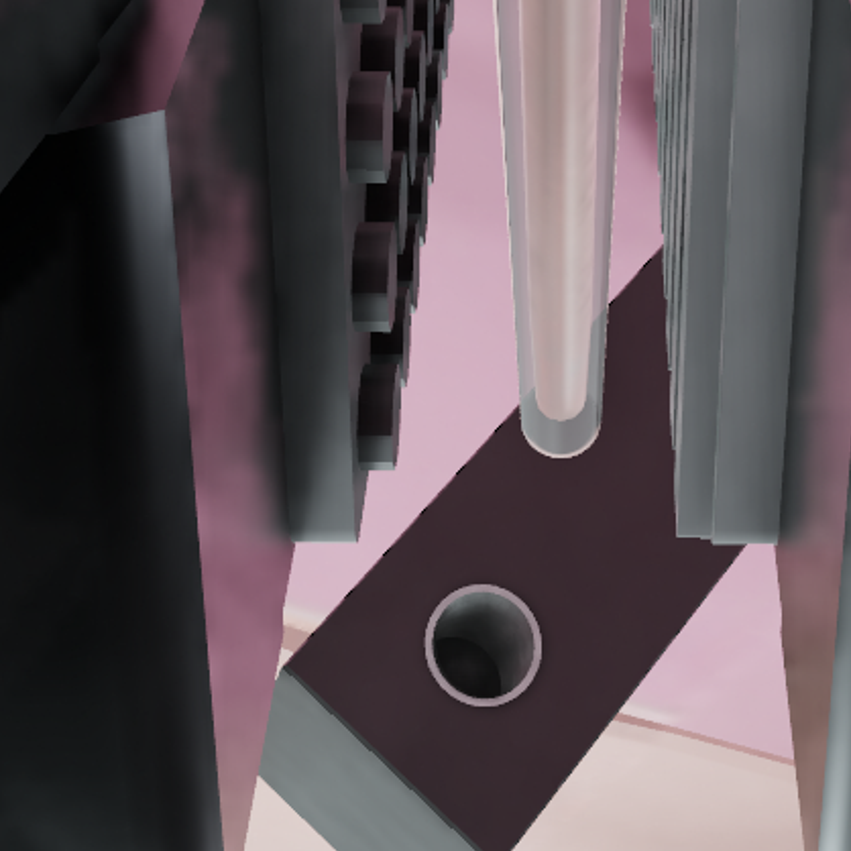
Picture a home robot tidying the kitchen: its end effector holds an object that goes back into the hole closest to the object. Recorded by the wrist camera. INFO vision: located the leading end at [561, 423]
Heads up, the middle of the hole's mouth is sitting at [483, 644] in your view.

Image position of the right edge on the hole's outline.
[534, 648]
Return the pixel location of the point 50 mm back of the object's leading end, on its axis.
[559, 142]
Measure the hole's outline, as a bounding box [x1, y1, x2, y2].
[432, 591, 534, 698]
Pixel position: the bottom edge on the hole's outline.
[481, 698]
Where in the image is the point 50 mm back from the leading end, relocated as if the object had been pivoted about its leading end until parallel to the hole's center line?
[730, 152]
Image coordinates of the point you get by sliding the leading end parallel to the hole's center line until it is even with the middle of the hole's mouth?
[486, 541]
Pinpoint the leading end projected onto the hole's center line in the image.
[559, 537]
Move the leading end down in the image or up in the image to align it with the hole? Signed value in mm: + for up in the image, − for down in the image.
-9.7
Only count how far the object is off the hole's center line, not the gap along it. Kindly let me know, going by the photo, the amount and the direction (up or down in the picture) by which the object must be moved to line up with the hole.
Down, 9.7 mm
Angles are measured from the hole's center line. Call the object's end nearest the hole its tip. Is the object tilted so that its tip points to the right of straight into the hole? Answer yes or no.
yes
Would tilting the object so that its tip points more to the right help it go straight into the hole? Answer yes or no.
no
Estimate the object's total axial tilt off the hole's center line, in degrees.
13°
